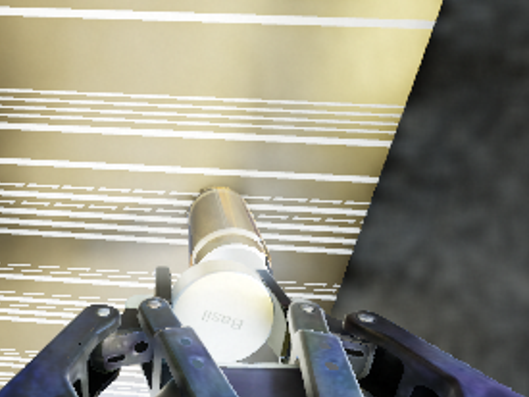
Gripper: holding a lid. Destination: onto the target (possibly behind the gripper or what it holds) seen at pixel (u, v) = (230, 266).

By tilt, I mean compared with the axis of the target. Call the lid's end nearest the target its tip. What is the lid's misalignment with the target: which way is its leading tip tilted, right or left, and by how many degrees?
Left, 6.2 degrees
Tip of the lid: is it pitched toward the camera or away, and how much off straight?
Away, 8.1°
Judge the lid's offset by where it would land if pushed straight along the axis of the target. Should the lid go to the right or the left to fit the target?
It should go to the right.
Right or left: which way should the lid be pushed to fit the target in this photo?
It should be pushed to the right.
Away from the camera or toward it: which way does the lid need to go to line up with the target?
away
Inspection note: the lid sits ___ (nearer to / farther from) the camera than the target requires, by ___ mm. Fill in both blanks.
Nearer to, 3.0 mm
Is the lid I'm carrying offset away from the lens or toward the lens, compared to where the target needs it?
It's offset toward the lens.
